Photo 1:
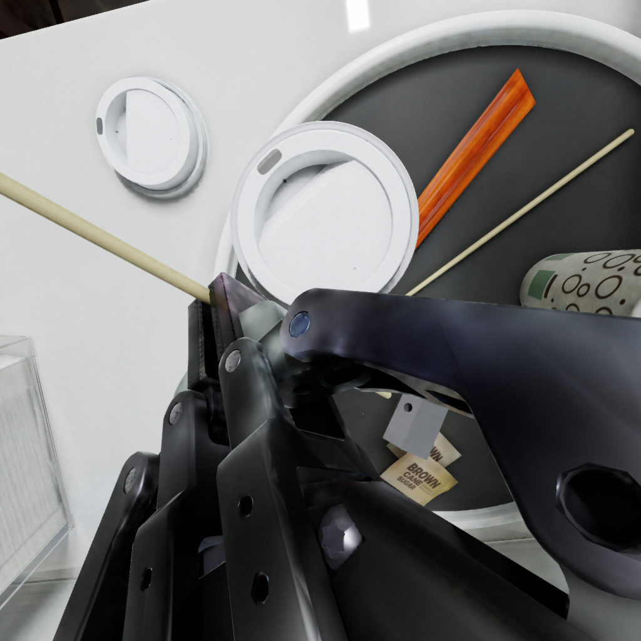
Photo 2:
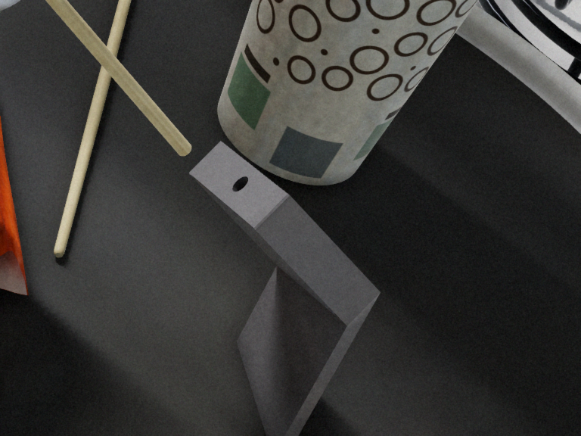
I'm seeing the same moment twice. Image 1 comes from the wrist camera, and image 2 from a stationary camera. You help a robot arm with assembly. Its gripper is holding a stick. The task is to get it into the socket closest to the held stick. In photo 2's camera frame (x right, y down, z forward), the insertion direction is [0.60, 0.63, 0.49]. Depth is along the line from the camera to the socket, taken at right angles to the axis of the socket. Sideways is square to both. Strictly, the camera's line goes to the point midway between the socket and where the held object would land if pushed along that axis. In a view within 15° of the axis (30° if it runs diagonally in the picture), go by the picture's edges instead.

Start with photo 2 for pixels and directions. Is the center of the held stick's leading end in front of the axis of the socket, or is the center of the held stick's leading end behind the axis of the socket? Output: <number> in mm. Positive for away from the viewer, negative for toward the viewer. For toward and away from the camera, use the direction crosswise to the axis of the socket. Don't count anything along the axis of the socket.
0.0
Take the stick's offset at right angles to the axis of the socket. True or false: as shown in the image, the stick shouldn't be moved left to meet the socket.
True
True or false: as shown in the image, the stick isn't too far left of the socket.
False
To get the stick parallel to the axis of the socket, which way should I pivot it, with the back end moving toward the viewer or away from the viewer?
away
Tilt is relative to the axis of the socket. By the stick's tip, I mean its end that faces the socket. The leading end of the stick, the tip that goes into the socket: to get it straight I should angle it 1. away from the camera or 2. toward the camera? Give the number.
2
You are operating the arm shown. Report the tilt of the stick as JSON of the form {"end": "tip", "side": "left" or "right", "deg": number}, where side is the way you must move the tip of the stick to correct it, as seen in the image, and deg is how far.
{"end": "tip", "side": "right", "deg": 2.6}
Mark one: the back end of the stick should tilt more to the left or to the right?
left
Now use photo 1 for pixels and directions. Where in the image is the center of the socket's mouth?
[408, 407]
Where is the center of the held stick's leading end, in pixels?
[388, 395]
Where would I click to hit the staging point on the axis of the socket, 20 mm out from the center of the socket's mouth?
[395, 399]
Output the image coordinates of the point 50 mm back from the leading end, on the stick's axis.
[348, 373]
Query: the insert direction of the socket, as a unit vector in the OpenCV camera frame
[0.60, 0.46, 0.65]
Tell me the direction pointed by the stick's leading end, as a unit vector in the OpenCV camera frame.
[0.59, 0.41, 0.69]
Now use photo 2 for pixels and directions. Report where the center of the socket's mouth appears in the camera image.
[240, 184]
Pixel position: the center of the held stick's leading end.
[186, 151]
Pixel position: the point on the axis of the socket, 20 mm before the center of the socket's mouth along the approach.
[200, 142]
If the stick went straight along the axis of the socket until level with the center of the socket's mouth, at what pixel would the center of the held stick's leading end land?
[228, 195]
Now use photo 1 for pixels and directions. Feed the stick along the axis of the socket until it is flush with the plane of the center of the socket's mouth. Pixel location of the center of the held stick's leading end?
[401, 404]
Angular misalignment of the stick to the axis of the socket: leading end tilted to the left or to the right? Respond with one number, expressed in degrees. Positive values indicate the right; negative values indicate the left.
-0.4
